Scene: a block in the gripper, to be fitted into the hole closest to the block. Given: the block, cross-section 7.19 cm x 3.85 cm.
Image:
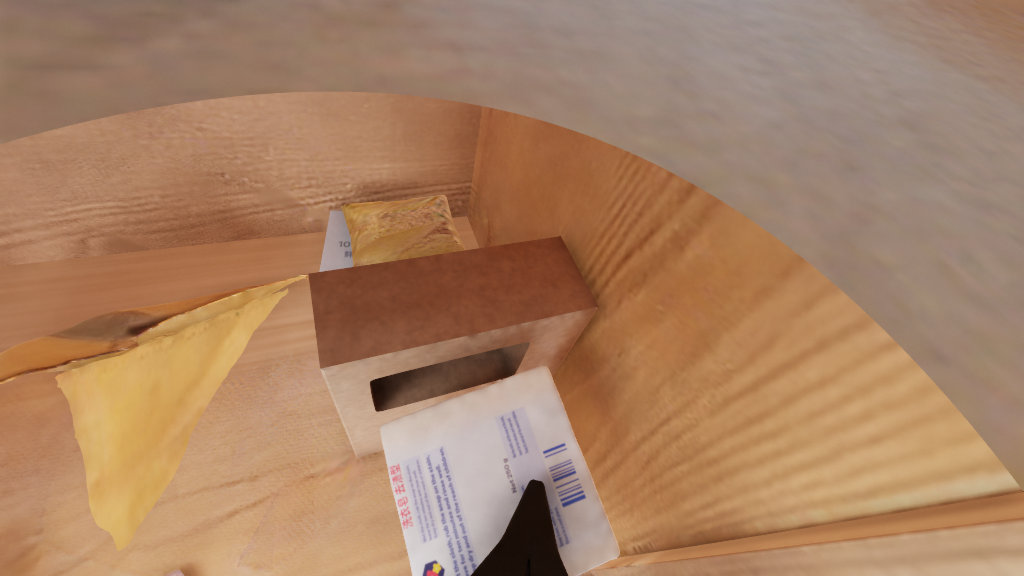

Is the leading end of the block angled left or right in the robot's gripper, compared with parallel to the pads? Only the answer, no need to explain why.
Left
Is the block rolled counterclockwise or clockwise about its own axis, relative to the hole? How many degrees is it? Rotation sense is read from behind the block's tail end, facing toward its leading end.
Counterclockwise, 16°
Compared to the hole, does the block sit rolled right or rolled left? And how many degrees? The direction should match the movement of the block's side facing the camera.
Left, 16°
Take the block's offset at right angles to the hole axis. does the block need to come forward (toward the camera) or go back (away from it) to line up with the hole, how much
back, 11.1 mm
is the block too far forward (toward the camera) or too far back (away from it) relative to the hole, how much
too far forward, 11.1 mm
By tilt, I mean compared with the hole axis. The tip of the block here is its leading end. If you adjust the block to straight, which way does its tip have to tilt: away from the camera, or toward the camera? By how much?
Away from the camera, 8 degrees
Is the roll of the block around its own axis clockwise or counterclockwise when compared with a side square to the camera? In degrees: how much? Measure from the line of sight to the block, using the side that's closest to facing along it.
Counterclockwise, 4°
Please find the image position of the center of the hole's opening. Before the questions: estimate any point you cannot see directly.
(452, 377)
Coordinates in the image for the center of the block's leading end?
(468, 398)
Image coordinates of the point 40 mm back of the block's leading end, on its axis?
(498, 493)
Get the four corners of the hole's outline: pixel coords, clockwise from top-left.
(368, 379), (531, 340), (514, 375), (375, 413)
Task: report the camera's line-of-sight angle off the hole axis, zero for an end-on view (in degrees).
69°
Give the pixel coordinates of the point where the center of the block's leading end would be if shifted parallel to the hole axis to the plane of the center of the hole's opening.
(458, 366)
